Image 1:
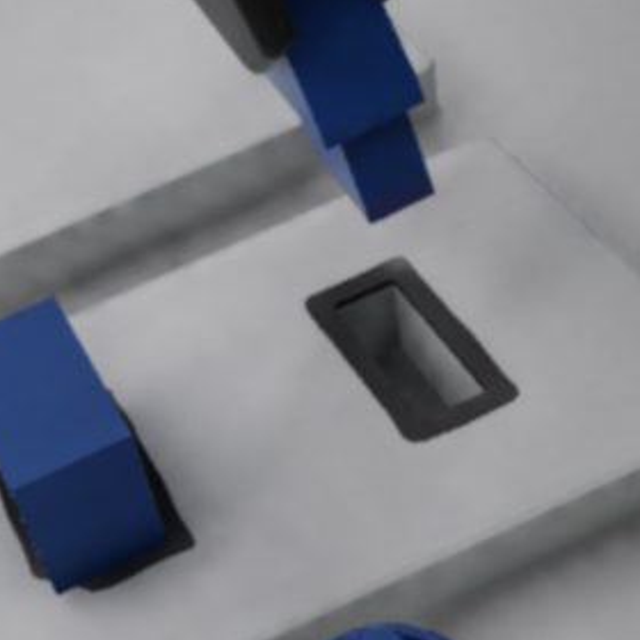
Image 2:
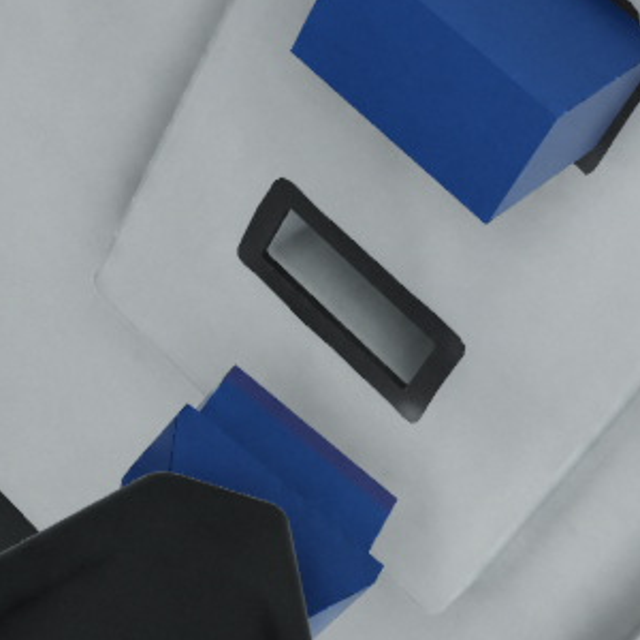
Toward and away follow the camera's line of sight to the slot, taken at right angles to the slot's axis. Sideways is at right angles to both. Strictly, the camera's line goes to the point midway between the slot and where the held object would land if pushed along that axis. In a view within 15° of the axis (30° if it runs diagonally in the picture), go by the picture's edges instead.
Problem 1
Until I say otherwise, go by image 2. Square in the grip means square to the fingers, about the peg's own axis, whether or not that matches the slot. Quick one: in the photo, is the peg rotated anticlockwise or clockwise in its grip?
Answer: It's rotated clockwise in its grip.

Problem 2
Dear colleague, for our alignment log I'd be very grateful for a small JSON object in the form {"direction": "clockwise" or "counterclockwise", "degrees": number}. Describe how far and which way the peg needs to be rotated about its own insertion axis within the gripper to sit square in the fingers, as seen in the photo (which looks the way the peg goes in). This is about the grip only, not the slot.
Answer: {"direction": "counterclockwise", "degrees": 5}

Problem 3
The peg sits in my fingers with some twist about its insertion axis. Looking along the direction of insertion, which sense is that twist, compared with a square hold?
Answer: Clockwise

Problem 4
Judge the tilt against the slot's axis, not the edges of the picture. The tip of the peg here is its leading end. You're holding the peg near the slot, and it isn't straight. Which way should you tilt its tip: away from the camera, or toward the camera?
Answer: toward

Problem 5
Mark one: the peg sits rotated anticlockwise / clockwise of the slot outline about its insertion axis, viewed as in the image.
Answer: clockwise

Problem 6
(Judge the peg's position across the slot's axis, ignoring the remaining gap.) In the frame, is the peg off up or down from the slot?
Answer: down

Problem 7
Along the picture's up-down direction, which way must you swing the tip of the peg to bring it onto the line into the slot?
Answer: Downward
